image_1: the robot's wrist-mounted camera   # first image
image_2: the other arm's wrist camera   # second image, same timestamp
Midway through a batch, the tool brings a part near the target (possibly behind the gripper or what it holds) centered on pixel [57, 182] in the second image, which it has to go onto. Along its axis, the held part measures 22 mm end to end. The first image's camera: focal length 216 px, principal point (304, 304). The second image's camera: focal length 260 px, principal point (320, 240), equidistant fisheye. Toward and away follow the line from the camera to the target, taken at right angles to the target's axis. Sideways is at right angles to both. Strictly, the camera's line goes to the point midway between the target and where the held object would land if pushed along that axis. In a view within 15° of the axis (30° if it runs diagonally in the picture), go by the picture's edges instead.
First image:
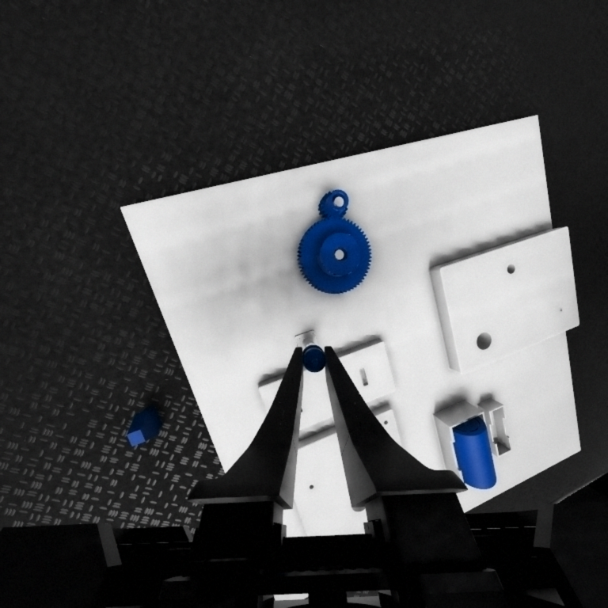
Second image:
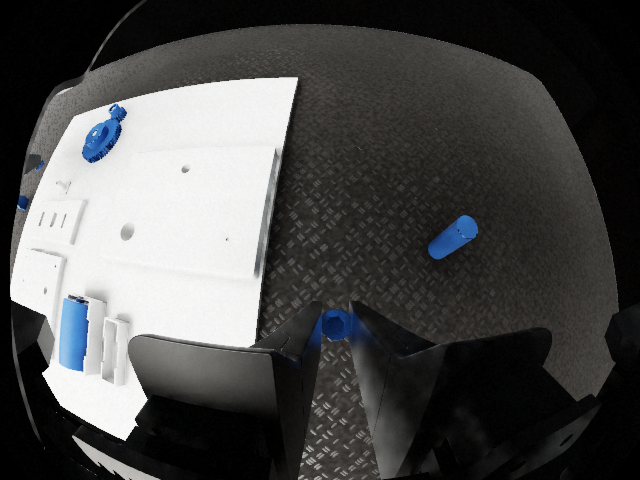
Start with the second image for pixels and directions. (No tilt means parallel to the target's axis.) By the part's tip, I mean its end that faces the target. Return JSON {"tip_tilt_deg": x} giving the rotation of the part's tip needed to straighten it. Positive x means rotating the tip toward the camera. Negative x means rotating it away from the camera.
{"tip_tilt_deg": -9}
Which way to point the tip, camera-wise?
Away from the camera.
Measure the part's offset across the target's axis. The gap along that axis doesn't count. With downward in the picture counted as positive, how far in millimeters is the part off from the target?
-3.6 mm
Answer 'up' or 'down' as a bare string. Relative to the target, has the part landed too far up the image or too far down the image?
up
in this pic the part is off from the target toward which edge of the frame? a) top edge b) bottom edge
a
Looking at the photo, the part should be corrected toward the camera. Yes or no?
Yes
